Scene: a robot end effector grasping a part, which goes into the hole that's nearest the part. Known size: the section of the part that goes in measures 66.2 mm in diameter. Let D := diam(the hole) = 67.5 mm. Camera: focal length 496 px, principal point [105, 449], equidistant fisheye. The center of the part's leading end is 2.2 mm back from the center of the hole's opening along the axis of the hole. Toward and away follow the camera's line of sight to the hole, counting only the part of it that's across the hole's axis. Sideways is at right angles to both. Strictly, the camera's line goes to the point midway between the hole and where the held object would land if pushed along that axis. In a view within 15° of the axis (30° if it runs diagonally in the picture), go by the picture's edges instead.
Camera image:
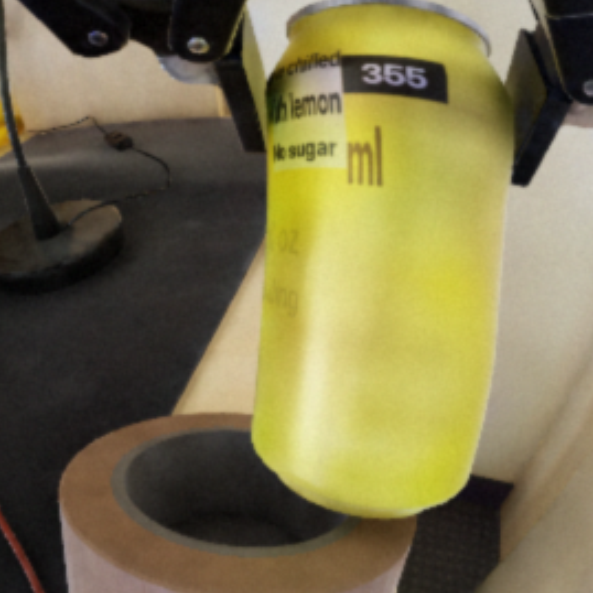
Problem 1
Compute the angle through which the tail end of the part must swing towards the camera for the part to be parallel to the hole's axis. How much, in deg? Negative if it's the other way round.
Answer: 1

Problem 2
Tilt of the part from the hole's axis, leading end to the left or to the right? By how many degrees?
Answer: 1 degree left

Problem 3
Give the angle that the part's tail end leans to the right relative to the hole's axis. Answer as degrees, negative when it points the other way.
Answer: 1

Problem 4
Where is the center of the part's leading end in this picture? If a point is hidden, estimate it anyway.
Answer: [355, 473]

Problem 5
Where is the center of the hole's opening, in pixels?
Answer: [240, 477]

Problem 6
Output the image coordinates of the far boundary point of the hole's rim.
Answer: [257, 432]

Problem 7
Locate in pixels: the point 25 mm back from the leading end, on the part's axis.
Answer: [370, 392]

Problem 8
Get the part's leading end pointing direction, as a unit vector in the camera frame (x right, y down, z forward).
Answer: [0.02, 0.90, 0.43]

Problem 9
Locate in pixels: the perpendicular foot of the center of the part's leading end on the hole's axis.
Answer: [241, 470]

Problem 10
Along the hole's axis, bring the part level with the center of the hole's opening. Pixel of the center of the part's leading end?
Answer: [353, 479]
